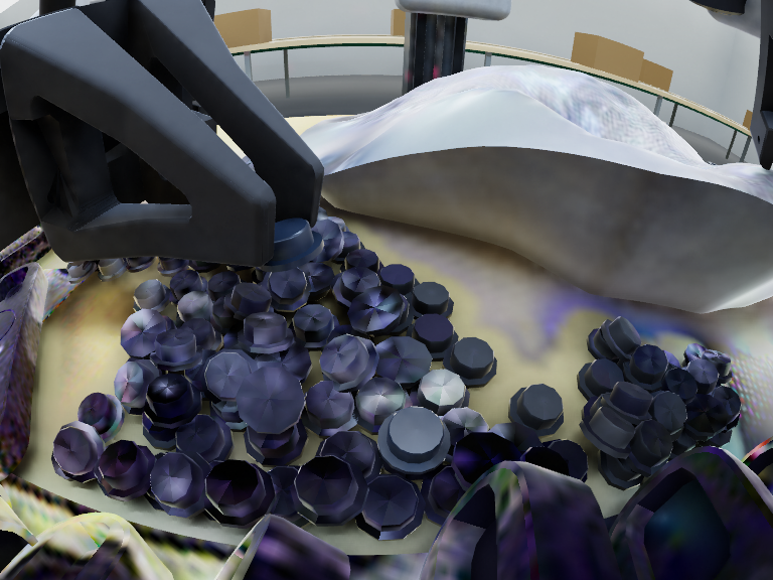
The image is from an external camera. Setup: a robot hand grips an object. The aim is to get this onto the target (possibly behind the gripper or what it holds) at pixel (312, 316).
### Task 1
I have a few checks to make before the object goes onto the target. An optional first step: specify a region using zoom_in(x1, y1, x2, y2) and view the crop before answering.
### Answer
zoom_in(180, 200, 400, 420)
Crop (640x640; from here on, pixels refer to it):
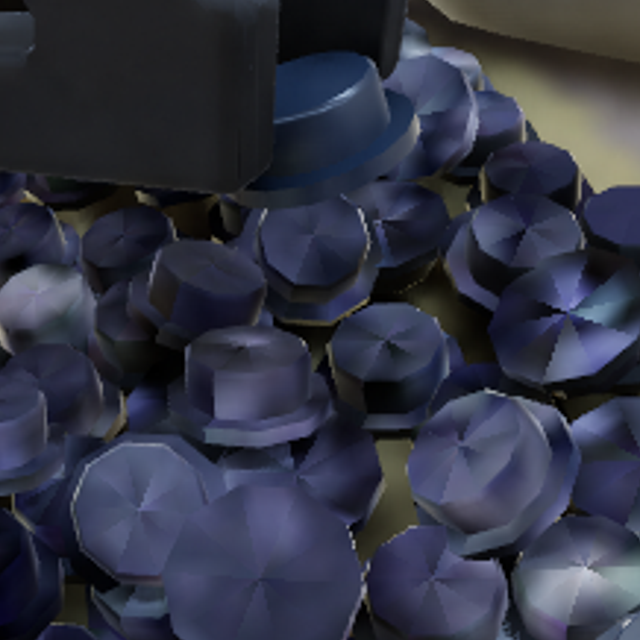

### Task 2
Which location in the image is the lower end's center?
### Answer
(320, 153)

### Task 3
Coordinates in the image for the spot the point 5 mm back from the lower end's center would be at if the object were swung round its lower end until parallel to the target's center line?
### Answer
(310, 86)

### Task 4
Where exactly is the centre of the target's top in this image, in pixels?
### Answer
(385, 339)

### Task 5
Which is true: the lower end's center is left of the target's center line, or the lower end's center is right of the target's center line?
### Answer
left

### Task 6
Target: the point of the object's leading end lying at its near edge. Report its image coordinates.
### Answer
(323, 202)

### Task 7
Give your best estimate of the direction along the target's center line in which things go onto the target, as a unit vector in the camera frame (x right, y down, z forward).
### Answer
[-0.03, 0.75, 0.66]

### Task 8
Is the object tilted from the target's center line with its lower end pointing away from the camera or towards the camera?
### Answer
towards

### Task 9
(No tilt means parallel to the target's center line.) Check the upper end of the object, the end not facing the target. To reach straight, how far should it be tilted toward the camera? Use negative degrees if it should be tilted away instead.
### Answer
9°

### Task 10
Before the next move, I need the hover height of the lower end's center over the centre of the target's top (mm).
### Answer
22.6 mm

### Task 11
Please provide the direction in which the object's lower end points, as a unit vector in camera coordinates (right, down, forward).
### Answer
[0.16, 0.81, 0.56]

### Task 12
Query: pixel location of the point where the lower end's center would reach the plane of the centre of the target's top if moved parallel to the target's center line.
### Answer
(363, 392)

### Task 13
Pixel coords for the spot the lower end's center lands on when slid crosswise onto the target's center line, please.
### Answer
(351, 103)

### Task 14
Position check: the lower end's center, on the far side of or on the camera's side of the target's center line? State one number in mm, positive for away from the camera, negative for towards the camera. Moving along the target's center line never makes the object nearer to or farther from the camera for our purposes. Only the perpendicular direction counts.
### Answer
-5.4

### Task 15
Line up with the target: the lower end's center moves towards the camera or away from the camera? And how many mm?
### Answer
away, 5.4 mm

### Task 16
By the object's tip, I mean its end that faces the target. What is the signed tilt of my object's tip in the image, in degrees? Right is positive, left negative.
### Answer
9°

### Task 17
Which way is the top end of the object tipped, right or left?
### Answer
It's tipped left.
